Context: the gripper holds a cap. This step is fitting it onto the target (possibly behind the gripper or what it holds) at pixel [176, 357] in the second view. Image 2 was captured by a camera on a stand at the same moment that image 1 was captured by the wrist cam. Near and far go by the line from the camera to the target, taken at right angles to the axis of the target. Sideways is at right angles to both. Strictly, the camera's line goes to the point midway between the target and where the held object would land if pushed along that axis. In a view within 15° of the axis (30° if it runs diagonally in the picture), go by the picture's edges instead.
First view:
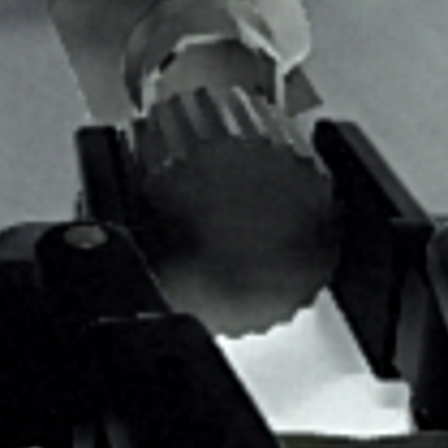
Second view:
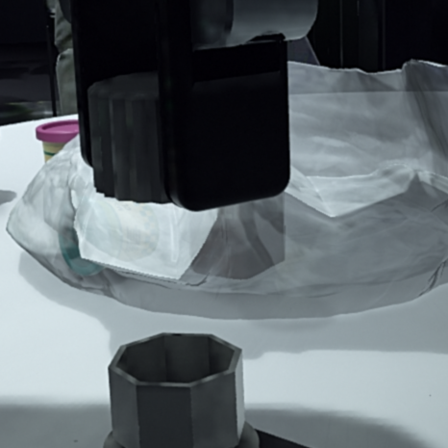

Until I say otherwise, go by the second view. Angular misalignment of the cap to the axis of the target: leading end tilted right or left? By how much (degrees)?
Right, 0.6 deg

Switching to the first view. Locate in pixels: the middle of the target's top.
[216, 98]

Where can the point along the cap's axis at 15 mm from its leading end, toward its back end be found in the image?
[228, 229]

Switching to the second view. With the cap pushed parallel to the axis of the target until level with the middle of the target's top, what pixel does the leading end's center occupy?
[192, 373]

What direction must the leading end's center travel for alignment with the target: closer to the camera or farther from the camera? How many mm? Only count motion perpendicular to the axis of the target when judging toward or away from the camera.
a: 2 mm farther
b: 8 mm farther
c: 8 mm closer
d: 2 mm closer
b

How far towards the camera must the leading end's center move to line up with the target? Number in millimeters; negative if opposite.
-8

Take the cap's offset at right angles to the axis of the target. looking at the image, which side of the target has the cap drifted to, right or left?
right

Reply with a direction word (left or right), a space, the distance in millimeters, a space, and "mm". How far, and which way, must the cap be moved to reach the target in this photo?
left 3 mm

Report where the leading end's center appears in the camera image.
[182, 181]

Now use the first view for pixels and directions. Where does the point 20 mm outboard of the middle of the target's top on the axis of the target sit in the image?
[237, 140]

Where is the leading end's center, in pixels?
[208, 184]

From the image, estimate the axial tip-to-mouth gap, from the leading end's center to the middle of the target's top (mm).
39 mm

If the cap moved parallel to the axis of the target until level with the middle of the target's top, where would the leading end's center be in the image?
[173, 95]

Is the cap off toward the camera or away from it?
toward
